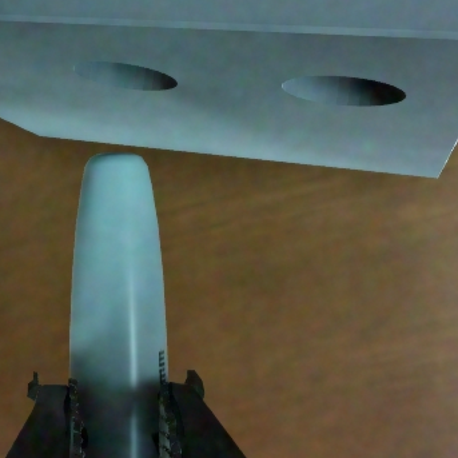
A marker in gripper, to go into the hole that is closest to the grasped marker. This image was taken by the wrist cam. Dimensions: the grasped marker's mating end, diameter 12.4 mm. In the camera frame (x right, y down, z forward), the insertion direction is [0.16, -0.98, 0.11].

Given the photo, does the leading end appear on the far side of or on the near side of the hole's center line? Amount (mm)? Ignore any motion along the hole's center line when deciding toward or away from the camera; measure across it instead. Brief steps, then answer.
Leading end at [115, 153], hole at [124, 76]
Gap along the axis ≈ 12.1 mm
Pushed straight in, it lands at [130, 61]
Its miss has a component of 15.9 px to the near side
Scale that way ≈ 1.79 px/mm
Offset = 15.9 / 1.79 = 8.9 mm
So: 8.9 mm to the near side
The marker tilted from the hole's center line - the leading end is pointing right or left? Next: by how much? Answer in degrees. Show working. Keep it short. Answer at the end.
Leading end at [115, 153]
30 mm back along its center line: [118, 395]
If it were straight, that would be at [77, 394]
The difference has a component of 41.0 px right
At about 8.15 px/mm, that's 41.0 / 8.15 = 5.0 mm
Its rear end leans asin(5.0 / 30) = 10° that way, so its leading end points left
So: 10° left
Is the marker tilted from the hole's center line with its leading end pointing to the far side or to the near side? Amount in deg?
3° to the near side
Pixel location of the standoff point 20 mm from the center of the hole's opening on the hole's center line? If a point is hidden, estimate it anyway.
[102, 217]
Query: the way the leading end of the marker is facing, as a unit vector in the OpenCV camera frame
[-0.01, -1.00, 0.07]
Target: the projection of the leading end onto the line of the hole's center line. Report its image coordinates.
[111, 161]
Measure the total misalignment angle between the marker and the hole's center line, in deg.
10
